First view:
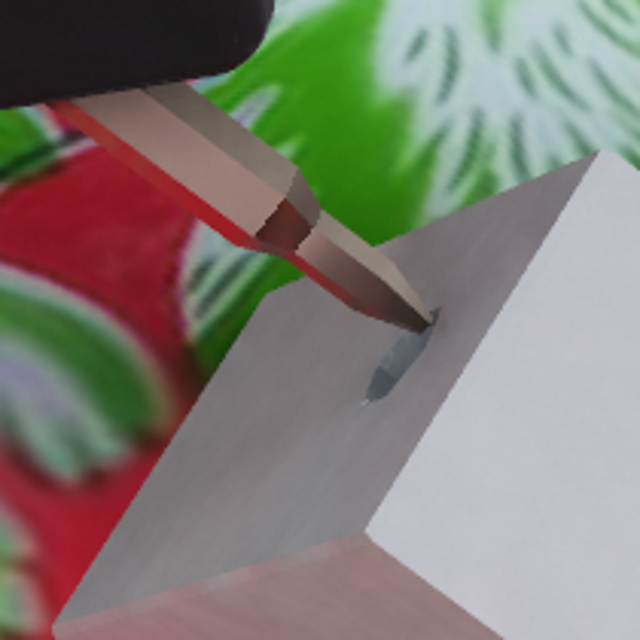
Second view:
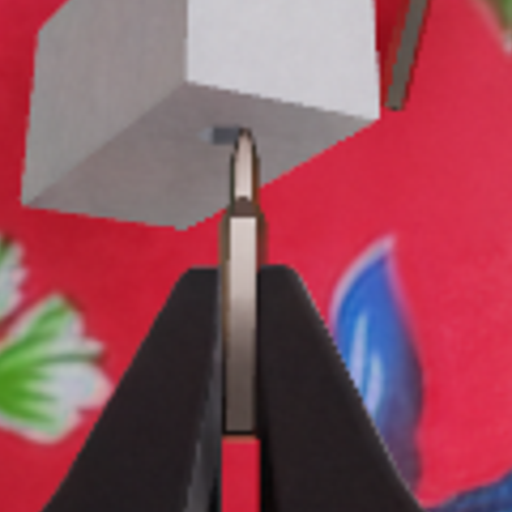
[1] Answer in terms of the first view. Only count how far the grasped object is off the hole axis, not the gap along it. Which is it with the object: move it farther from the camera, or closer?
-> Move it farther from the camera, 4 mm.
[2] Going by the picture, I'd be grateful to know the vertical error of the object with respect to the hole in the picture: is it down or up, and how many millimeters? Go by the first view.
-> Up, 2 mm
